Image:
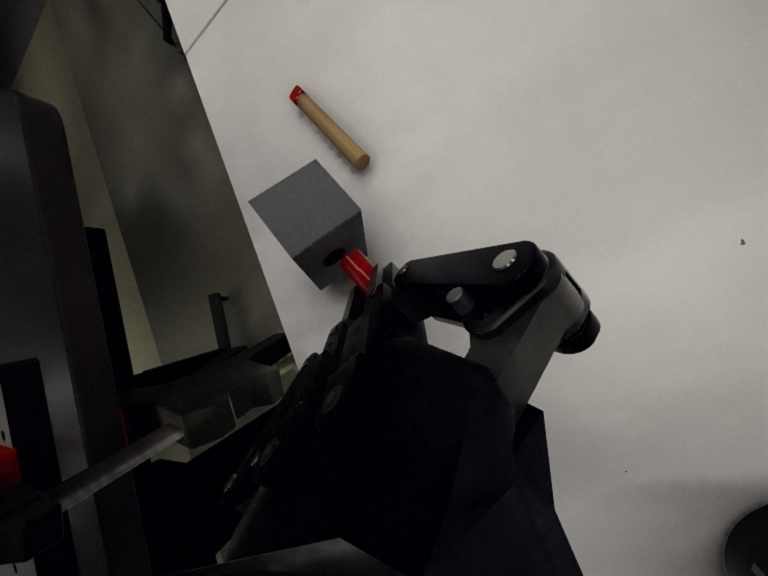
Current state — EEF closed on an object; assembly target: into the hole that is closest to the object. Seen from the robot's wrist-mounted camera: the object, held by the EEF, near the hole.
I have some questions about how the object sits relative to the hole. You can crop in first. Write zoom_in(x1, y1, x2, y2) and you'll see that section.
zoom_in(290, 200, 390, 300)
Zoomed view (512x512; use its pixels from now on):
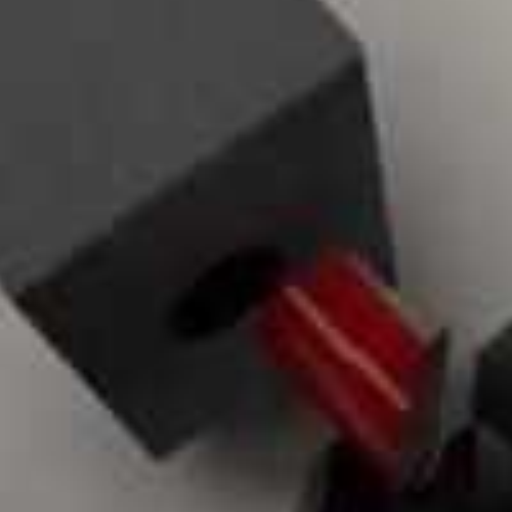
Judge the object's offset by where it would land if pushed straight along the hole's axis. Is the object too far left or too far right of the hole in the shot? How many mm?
Right, 7 mm
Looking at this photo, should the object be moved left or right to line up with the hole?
It should be moved left.
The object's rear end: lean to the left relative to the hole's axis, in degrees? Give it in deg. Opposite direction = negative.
-1
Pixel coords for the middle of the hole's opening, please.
(226, 294)
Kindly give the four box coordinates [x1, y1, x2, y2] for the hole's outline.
[169, 245, 281, 340]
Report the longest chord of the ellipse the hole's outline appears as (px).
135
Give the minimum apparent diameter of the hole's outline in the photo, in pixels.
57
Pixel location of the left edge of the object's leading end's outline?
(256, 337)
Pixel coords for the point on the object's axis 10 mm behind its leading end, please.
(358, 357)
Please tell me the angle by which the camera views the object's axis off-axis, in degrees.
71
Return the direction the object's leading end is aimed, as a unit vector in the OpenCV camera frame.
[-0.64, -0.75, 0.16]
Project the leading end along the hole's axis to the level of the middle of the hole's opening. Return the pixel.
(277, 262)
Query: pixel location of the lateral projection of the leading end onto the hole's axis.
(254, 329)
